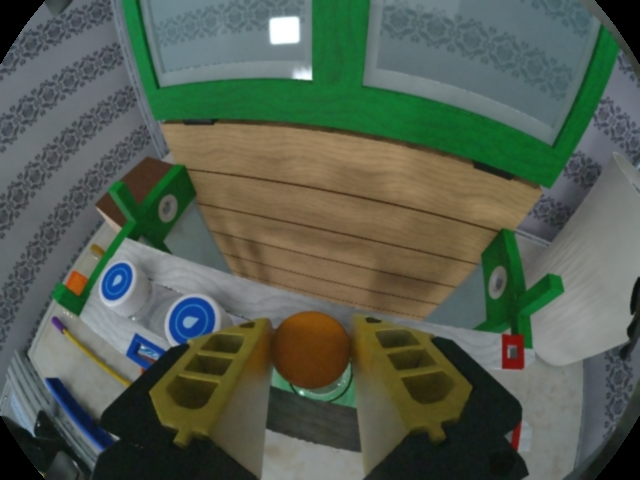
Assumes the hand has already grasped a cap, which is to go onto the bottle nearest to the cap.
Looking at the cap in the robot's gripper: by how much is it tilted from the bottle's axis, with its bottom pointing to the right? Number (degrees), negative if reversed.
-1
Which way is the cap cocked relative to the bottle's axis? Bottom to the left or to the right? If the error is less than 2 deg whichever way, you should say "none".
none
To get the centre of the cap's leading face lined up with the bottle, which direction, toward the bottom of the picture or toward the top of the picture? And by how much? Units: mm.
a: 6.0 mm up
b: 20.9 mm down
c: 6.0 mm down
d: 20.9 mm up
c
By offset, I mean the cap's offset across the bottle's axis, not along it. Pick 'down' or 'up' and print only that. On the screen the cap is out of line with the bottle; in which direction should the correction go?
down
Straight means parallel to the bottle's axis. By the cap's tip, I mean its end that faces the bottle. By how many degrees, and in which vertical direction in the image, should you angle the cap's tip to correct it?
4° down
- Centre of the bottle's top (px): x=320, y=368
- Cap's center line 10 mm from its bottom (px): x=310, y=349
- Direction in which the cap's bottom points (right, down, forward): [-0.02, 0.55, 0.84]
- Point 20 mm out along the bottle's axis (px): x=320, y=361
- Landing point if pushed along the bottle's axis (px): x=311, y=354
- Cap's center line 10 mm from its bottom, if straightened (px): x=310, y=348
